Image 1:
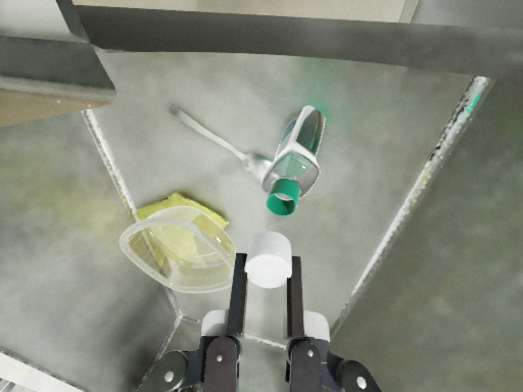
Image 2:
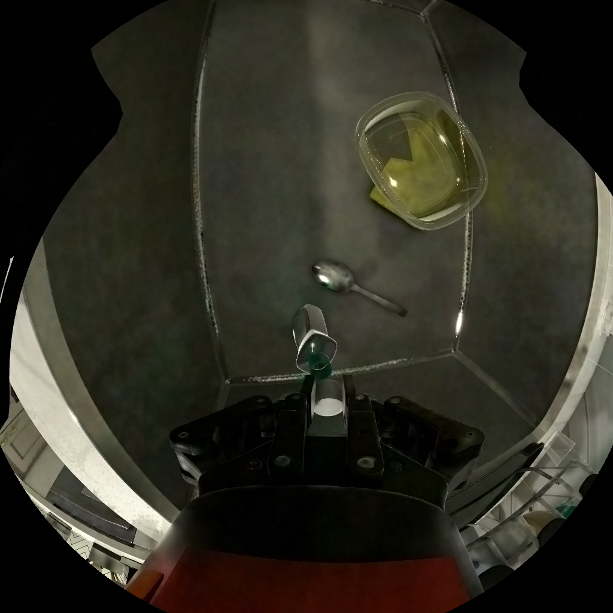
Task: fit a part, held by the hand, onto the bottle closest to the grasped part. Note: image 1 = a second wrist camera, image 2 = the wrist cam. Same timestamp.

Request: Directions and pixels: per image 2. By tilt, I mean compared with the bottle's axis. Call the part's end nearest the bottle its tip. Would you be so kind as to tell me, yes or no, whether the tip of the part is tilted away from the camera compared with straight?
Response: No

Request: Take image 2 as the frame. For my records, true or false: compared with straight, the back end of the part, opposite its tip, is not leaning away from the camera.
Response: False

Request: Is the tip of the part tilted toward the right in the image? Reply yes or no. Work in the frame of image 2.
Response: yes

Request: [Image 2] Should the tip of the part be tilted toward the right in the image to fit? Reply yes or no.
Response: no

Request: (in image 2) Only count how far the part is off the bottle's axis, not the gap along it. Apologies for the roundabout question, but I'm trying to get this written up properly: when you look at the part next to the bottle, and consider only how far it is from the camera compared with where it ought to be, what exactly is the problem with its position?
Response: It's too close to the camera

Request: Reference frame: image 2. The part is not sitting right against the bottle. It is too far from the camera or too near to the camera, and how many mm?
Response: Too near to the camera, by 4.2 mm.
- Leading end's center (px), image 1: (270, 247)
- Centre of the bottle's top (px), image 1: (281, 205)
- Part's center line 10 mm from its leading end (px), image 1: (268, 260)
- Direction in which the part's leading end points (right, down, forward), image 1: [0.09, -0.49, 0.87]
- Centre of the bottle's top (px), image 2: (321, 371)
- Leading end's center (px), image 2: (327, 389)
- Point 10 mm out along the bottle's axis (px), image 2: (322, 377)
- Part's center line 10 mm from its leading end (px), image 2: (328, 399)
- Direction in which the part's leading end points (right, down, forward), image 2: [0.04, -0.49, 0.87]
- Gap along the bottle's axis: 31.4 mm
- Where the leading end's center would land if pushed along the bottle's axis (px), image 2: (321, 367)
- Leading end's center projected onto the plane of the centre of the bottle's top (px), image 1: (280, 209)
